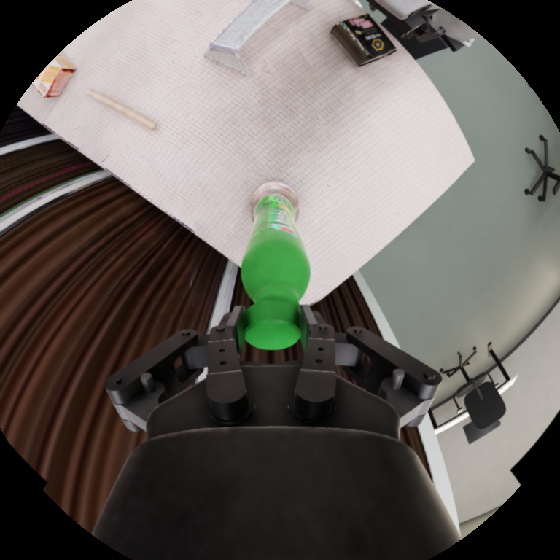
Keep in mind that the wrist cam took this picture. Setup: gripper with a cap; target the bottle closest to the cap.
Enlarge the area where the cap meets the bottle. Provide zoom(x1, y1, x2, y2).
zoom(200, 250, 310, 360)
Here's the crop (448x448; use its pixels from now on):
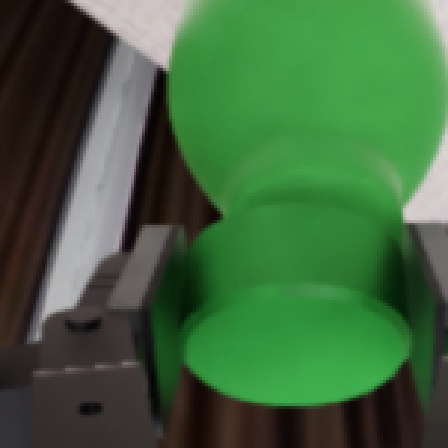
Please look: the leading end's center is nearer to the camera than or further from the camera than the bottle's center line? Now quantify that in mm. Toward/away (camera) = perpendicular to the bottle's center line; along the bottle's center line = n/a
Further, 2.6 mm
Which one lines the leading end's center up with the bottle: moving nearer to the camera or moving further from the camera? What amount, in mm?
Nearer, 2.6 mm
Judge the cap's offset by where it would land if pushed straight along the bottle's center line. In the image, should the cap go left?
No
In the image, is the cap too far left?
Yes
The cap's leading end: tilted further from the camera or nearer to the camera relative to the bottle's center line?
Nearer
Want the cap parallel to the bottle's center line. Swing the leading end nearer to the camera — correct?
No
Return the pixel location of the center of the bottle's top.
[314, 246]
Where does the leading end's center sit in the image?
[294, 273]
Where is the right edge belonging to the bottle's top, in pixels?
[405, 244]
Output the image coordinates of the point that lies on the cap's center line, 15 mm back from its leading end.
[294, 344]
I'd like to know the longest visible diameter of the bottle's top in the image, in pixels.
180 px
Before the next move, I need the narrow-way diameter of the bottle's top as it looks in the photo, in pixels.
132 px
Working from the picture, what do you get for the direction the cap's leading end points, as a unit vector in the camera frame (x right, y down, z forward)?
[-0.03, -0.70, 0.71]
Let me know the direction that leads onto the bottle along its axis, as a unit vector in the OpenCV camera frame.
[-0.03, -0.57, 0.82]
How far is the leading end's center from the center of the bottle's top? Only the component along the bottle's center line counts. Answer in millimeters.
4.5 mm
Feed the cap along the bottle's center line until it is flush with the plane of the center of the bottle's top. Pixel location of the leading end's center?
[294, 256]
